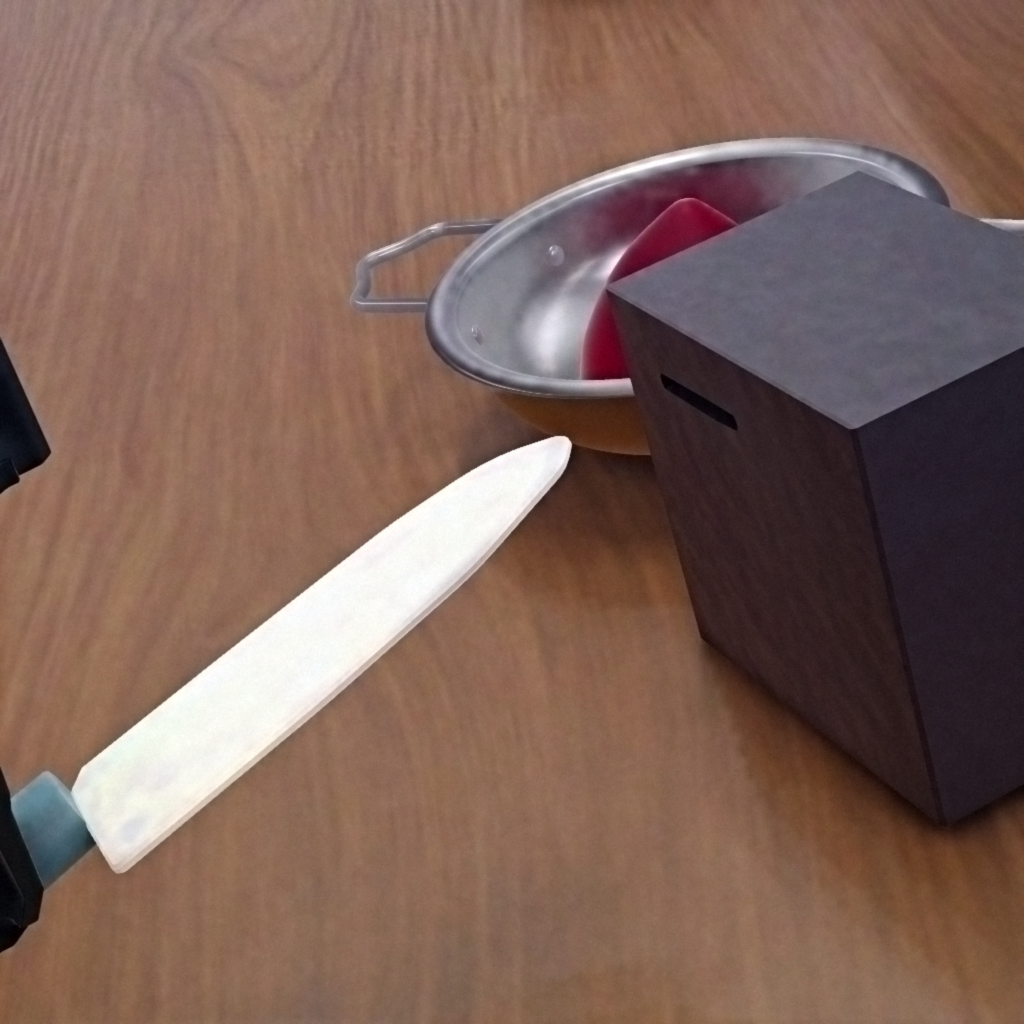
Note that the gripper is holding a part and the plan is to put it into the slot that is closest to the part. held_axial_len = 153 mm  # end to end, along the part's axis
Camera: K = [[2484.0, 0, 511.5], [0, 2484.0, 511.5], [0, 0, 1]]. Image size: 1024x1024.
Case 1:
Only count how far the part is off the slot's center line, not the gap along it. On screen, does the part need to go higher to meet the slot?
No

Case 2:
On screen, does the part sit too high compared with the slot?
Yes
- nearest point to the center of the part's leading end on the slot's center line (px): (548, 472)

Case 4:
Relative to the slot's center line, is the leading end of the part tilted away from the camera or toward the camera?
toward

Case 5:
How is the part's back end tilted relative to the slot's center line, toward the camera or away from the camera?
away
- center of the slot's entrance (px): (698, 401)
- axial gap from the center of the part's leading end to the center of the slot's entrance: 25.3 mm

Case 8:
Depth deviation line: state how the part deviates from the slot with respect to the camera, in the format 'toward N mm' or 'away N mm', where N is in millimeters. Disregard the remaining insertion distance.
toward 15.5 mm

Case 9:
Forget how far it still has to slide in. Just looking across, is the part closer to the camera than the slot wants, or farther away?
closer
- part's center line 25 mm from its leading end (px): (428, 552)
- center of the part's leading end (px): (569, 439)
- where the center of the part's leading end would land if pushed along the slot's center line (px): (724, 366)
